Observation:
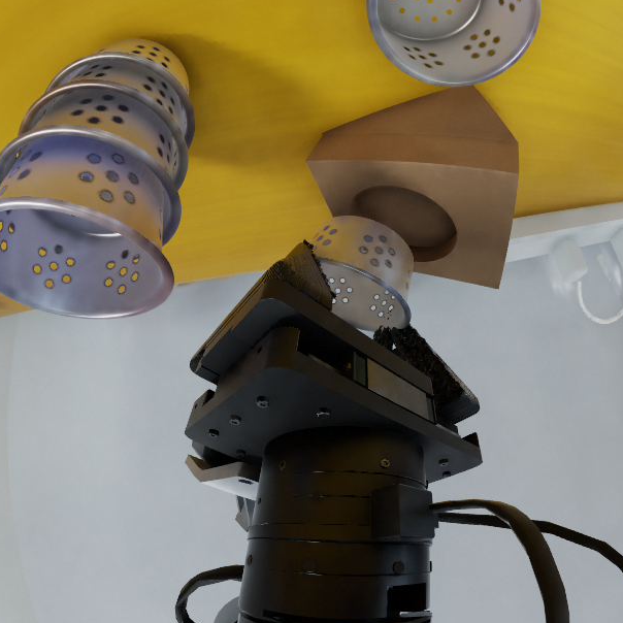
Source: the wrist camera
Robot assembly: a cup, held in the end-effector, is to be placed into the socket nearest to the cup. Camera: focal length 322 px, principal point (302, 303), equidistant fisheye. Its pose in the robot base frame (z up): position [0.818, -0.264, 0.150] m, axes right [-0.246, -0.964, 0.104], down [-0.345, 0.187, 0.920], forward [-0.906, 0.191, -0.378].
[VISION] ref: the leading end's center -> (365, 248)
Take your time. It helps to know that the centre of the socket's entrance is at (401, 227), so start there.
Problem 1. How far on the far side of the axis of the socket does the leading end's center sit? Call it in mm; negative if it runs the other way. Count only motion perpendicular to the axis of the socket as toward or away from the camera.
+10.6
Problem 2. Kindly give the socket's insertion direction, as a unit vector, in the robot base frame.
[-0.09, -0.50, -0.86]
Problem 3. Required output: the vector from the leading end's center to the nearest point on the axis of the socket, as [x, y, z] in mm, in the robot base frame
[7.1, -15.2, 8.1]
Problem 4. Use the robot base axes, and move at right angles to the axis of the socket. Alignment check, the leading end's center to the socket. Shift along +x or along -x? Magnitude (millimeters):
+x, 7.1 mm
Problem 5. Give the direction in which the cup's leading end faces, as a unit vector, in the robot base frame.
[-0.11, -0.48, -0.87]
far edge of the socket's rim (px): (389, 255)
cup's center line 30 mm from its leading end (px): (348, 291)
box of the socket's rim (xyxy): [348, 185, 457, 261]
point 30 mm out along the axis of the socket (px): (386, 269)
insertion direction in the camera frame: [0.41, -0.86, 0.31]
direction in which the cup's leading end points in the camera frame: [0.40, -0.85, 0.34]
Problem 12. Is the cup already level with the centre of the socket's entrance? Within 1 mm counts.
no
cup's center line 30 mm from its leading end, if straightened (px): (347, 291)
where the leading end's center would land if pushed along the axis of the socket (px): (374, 228)
